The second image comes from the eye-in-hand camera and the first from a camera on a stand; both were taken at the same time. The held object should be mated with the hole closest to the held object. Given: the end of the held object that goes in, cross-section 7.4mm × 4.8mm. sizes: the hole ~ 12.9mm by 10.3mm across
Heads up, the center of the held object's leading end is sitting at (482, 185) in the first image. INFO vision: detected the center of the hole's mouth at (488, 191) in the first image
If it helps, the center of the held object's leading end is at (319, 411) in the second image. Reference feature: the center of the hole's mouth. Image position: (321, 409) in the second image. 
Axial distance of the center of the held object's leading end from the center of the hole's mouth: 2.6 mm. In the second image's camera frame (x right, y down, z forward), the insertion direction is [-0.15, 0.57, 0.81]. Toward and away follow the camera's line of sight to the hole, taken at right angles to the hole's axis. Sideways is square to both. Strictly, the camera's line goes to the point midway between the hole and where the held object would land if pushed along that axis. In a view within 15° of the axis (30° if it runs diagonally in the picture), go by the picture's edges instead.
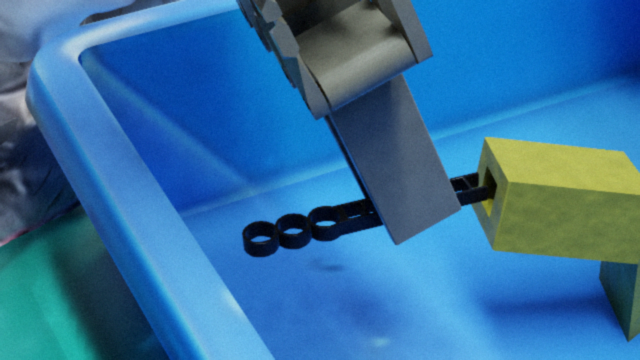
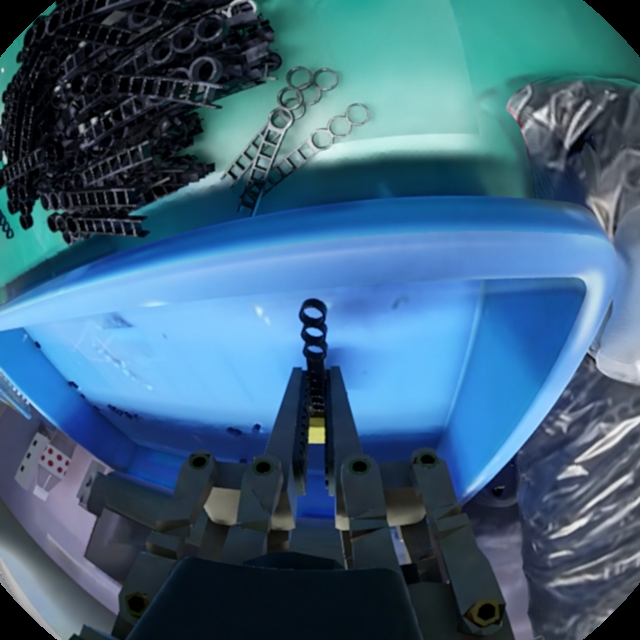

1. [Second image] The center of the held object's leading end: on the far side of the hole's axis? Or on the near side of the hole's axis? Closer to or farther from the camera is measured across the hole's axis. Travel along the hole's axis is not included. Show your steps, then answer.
The second image: leading end at (319, 411), hole at (321, 409)
The first image: leading end at (482, 185), hole at (488, 191)
Let g be the gap along the axis, d the offset away from the second image's camera, and s the offset to the right in the second image
s ≈ -0.5 mm
In the second image it looks -1.8 mm out along the axis: 0.33 g + 0.94 d = -1.8
In the first image it looks 1.7 mm out along the axis: 0.96 g + 0.22 d + 0.18 s = 1.7
Solving: g = 2.5 mm, d = -2.8 mm
Answer: near side
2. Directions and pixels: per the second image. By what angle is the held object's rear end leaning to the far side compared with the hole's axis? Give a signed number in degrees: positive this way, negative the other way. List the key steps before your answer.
Leading end at (319, 411)
50 mm back along its center line: (314, 341)
If it were straight, that would be at (339, 371)
The difference has a component of 19.3 px to the far side
At about 2.34 px/mm, that's 19.3 / 2.34 = 8.2 mm
Its rear end leans asin(8.2 / 50) = 9° that way, so its leading end points to the near side
Answer: 9
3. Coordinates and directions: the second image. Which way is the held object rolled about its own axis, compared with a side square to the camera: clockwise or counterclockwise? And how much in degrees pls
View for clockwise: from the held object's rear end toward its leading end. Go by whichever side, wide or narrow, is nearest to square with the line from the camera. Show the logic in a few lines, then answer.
Across its leading end, its midline runs from (312, 410) to (326, 412)
Square to the camera, that would run from (312, 412) to (326, 411)
So it's rolled about 12° clockwise
Answer: clockwise, 12°
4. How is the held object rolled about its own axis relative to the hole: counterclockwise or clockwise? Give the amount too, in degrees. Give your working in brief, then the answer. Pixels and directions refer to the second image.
Across its leading end, its midline runs from (312, 410) to (326, 412)
Matched to the hole, that would run from (312, 412) to (326, 411)
So it's rolled about 11° clockwise
Answer: clockwise, 11°
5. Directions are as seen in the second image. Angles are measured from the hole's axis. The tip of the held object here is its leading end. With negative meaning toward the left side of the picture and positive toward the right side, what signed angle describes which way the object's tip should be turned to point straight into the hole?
-16°
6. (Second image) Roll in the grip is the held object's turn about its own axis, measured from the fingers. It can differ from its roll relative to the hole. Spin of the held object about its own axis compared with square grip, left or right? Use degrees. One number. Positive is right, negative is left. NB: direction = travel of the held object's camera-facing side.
-9
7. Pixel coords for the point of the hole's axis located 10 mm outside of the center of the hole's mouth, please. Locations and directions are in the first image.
(453, 187)
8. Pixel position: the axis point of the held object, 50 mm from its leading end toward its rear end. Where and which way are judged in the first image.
(310, 227)
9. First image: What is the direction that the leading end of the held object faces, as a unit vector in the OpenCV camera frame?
[0.95, -0.22, 0.20]
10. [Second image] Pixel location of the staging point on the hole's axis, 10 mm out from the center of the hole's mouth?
(325, 403)
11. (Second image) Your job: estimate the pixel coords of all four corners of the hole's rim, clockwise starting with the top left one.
(309, 399), (333, 400), (334, 418), (309, 418)
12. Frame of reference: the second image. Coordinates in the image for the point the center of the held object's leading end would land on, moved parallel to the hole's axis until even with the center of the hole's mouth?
(318, 413)
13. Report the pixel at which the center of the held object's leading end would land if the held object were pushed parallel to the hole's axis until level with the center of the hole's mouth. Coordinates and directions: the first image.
(491, 186)
